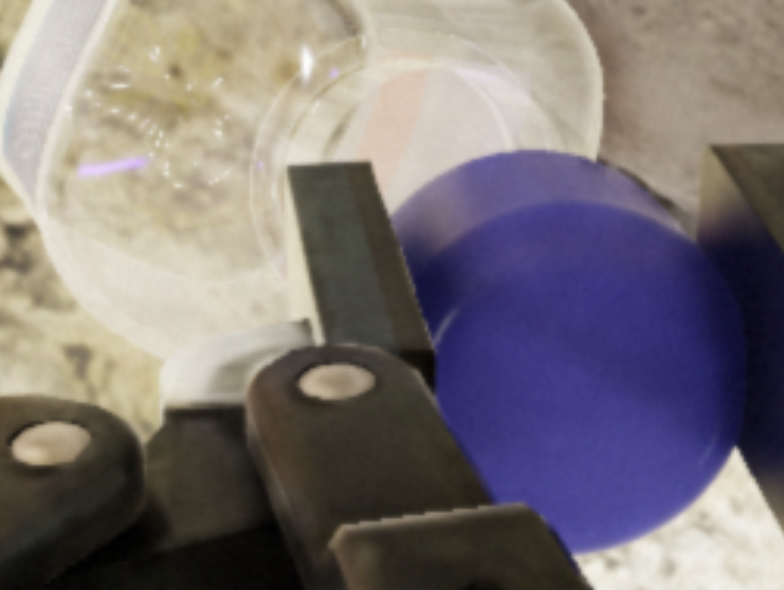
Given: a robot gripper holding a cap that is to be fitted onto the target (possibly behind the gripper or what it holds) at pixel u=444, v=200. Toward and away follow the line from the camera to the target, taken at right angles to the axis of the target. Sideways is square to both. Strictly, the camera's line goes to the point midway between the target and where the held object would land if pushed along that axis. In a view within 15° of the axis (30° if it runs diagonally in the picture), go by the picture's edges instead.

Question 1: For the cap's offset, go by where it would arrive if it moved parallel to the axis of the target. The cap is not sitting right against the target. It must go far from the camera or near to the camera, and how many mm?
Near to the camera, by 8 mm.

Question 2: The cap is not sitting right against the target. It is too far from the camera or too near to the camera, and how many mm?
Too far from the camera, by 8 mm.

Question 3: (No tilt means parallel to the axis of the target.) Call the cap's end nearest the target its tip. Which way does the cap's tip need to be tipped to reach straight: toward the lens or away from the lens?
Toward the lens, by 2.3°.

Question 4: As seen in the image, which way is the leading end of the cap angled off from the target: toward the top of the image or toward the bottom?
top

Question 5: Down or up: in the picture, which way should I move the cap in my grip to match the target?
up

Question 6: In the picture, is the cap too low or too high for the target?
It's too low in the picture.
